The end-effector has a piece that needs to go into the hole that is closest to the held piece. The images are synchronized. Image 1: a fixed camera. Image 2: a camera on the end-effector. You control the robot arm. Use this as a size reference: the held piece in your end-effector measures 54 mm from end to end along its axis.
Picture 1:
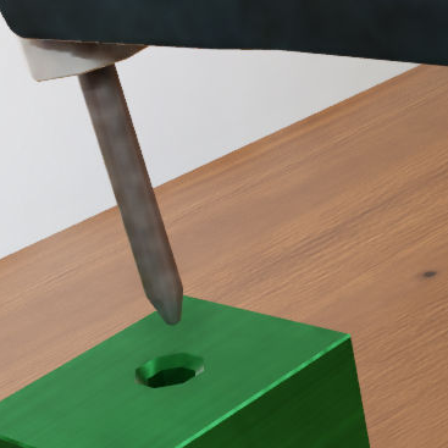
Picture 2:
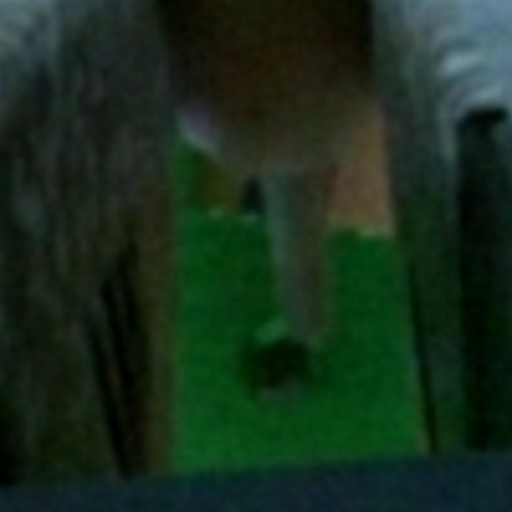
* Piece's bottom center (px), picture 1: (174, 323)
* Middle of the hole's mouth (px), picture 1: (169, 370)
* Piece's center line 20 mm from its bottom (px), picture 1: (123, 161)
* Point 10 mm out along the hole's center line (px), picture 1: (151, 291)
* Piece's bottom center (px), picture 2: (311, 337)
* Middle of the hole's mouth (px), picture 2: (282, 363)
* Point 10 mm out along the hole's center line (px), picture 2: (270, 313)
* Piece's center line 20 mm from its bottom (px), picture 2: (292, 199)
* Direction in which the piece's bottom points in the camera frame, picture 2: [0.07, 0.63, 0.77]
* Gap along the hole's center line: 4.5 mm
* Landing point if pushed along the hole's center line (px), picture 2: (315, 360)
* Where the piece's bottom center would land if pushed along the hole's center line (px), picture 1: (181, 358)

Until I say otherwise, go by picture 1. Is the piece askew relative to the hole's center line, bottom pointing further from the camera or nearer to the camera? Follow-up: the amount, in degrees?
5 deg nearer

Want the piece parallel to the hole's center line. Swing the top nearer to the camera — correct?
Yes

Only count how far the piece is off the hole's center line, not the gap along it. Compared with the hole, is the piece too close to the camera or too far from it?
Too far

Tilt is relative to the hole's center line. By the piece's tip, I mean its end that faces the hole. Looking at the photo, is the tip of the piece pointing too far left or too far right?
It's pointing too far right.

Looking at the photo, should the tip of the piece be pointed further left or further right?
It should be pointed further left.

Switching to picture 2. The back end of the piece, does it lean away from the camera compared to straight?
Yes

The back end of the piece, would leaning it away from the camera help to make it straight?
No
